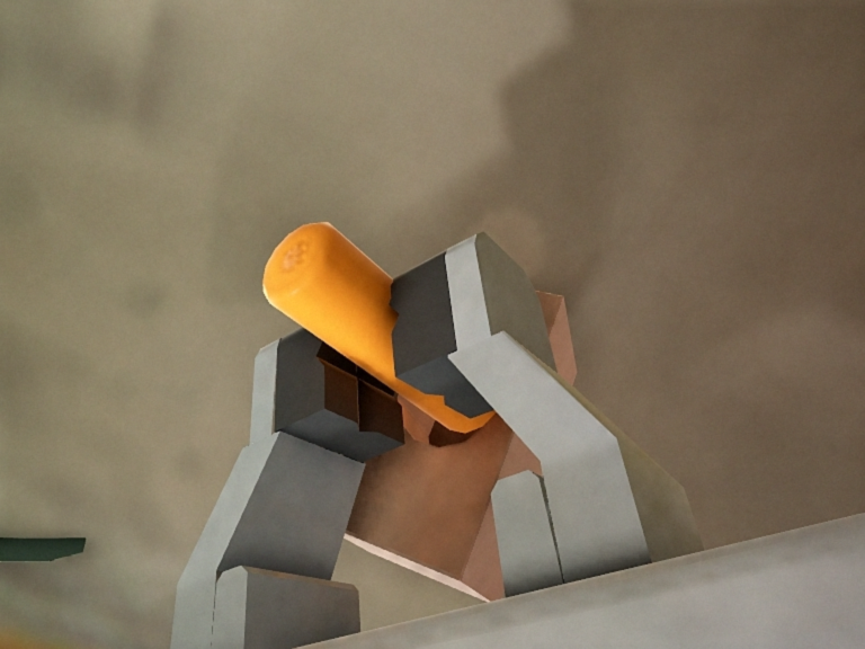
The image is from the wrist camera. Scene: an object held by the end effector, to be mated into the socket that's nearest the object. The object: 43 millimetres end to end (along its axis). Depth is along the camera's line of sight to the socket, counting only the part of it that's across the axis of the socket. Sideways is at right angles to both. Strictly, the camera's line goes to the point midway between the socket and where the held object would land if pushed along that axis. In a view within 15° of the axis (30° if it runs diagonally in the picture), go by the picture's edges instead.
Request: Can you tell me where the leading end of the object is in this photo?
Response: (475, 400)

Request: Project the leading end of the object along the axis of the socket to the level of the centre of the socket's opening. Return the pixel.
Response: (478, 406)

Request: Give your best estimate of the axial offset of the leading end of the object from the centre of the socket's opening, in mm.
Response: 2.5

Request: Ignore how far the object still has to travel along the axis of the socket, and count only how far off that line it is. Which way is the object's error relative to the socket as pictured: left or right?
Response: Right

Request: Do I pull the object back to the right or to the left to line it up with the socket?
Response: left

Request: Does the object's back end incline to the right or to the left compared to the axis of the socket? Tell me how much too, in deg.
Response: 15° left

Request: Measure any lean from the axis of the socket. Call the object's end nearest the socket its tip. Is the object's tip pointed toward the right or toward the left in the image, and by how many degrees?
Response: Toward the right, 15°

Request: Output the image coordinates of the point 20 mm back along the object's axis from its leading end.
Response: (403, 344)

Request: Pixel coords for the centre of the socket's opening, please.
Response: (445, 398)

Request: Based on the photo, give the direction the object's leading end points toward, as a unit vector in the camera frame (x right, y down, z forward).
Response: [0.58, 0.50, 0.64]

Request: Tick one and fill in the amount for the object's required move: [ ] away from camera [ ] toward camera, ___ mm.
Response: Away from camera, 4.6 mm

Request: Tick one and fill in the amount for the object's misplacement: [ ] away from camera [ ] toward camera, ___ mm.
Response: Toward camera, 4.6 mm

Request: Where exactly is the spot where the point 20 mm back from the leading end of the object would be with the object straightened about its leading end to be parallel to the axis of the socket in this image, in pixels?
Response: (446, 347)

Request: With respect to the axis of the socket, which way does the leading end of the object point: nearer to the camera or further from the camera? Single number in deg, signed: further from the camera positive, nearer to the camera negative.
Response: -16

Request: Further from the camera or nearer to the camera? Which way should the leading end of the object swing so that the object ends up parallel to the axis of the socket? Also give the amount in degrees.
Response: 16° further

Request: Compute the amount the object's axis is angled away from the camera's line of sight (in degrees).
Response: 43
